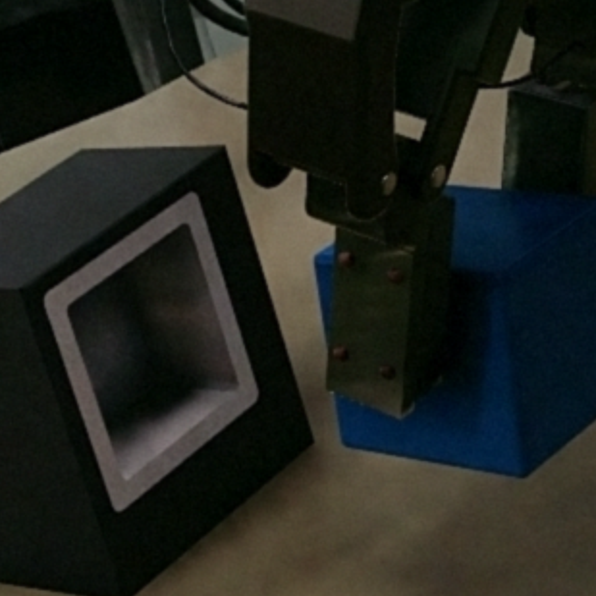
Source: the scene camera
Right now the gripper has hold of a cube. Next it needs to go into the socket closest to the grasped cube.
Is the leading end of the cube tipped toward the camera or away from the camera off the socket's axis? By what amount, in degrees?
Toward, 3 degrees
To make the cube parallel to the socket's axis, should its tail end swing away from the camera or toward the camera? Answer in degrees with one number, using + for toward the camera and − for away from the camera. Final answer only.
3
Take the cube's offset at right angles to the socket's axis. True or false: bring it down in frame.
True
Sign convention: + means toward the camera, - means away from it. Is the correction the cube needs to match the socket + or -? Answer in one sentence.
The correction is -.
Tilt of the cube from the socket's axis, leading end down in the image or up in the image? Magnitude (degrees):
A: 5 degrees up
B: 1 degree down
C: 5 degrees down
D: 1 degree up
A
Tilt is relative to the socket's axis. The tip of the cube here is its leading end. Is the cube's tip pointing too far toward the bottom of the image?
No
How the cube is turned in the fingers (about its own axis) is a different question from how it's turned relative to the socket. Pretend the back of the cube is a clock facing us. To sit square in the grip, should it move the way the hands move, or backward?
It should move backward, 2°.
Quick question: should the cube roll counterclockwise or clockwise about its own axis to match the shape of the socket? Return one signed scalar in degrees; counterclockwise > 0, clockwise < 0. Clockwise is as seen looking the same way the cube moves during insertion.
5
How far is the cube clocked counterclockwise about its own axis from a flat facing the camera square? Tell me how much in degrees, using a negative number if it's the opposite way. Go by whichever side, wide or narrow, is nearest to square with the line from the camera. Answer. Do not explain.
27
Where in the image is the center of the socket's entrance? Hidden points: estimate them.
[156, 349]
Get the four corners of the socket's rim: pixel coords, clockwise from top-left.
[65, 307], [187, 219], [240, 389], [123, 482]
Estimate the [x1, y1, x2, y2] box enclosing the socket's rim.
[65, 219, 240, 482]
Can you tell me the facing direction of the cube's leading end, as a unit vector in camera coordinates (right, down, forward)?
[-0.73, -0.11, 0.67]
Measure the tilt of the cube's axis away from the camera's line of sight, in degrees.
56 degrees
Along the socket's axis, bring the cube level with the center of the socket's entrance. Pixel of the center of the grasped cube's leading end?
[145, 304]
